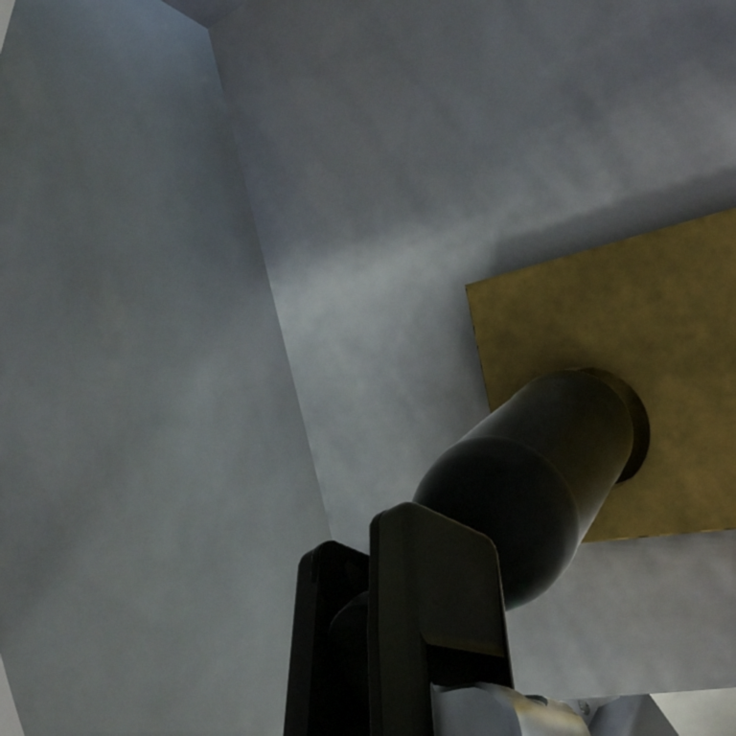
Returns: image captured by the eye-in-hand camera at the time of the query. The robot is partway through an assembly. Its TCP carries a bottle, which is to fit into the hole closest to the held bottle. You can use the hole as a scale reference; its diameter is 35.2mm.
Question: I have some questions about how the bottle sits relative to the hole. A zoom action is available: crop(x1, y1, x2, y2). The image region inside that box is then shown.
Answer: crop(380, 270, 660, 550)
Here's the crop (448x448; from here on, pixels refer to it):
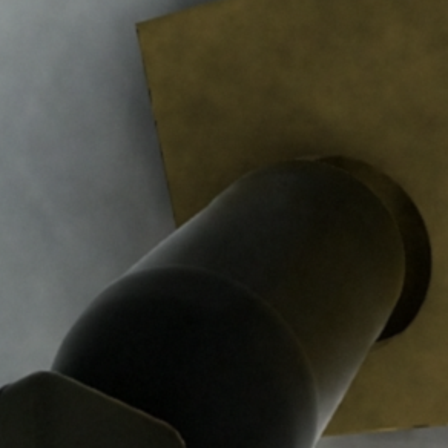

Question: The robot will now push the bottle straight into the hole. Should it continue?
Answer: No. Tilt the bottle's back end 14 deg toward the top of the picture, pivoting on its leading end. Move the bottle 1.2 mm to the right and 1.4 mm toward the bottom of the picture. Then guide it straight in.

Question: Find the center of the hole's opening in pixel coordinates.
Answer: (326, 256)

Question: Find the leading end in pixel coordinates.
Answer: (306, 251)

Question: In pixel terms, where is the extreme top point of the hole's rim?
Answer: (325, 154)

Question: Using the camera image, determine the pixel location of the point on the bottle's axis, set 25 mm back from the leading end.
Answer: (263, 302)

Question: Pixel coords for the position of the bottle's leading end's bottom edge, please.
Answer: (313, 341)

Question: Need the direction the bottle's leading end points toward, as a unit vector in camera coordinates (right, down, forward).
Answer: [0.50, -0.24, 0.83]

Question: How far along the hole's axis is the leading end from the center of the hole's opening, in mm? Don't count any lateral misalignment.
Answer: Can't tell exactly when looking along the axis: probably 1 to 22 mm. A look from the side would help.

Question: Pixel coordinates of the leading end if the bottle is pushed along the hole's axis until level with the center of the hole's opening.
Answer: (319, 247)

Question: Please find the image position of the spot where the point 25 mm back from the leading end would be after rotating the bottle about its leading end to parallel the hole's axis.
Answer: (266, 262)

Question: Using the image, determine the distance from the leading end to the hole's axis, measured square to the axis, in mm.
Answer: 1.8
